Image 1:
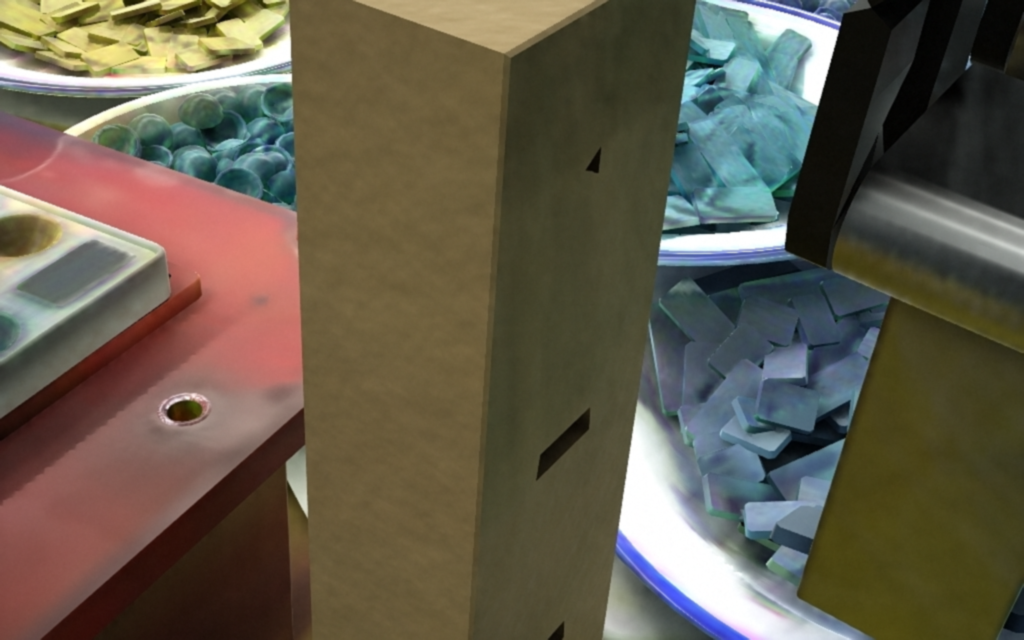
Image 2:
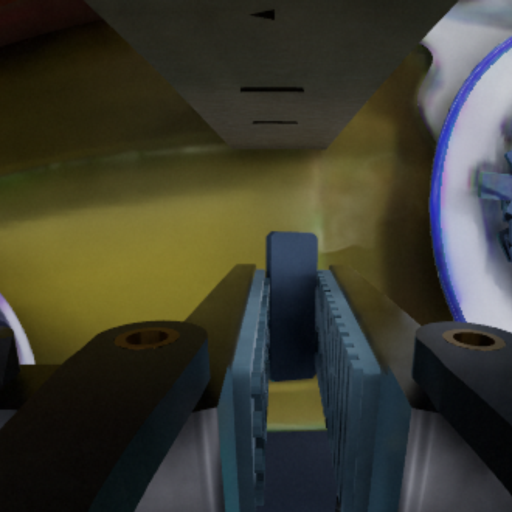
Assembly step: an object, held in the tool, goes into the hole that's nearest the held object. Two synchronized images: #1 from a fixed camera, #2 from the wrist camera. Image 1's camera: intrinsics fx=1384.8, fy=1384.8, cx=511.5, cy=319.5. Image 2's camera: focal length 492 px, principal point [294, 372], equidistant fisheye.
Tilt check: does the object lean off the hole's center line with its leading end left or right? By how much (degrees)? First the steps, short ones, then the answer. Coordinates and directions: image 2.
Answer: Leading end at [292, 231]
30 mm back along its center line: [292, 362]
If it were straight, that would be at [291, 358]
The difference has a component of 0.8 px right
At about 4.25 px/mm, that's 0.8 / 4.25 = 0.2 mm
Its rear end leans asin(0.2 / 30) = 0° that way
Answer: 0°
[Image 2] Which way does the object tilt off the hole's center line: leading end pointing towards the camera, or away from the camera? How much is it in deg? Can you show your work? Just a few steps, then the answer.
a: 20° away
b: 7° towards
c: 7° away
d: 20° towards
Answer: If it were straight, the object would be seen about 93° from end-on
It's seen about 86° from end-on
Its rear end leans 93 - 86 = 7° towards the camera, so its leading end points away from the camera
Answer: c
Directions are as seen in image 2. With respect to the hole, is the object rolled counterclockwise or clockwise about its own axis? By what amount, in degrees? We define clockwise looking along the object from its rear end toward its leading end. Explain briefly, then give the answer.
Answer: Across its leading end, its midline runs from [268, 230] to [316, 232]
Matched to the hole, that would run from [266, 231] to [319, 231]
So it's rolled about 21° clockwise
Answer: 21° clockwise
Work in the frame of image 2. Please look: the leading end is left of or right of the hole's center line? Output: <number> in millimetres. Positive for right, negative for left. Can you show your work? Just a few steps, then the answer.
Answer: Leading end at [292, 231], hole at [272, 89]
Gap along the axis ≈ 32.7 mm
Pushed straight in, it lands at [295, 89]
Its miss has a component of 22.9 px right
Scale that way ≈ 4.53 px/mm
Offset = 22.9 / 4.53 = 5.1 mm
Answer: 5.1
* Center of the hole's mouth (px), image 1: [564, 442]
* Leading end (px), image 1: [784, 520]
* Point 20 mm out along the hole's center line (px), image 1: [685, 501]
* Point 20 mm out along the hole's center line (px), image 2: [270, 175]
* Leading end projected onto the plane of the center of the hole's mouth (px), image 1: [582, 424]
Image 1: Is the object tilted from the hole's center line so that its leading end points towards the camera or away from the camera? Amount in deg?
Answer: 5° away
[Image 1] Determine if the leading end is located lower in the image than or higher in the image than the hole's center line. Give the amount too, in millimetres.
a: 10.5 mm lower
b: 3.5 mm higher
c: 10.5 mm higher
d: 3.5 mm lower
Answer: b
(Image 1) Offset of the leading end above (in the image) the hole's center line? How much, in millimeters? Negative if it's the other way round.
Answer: 3.5
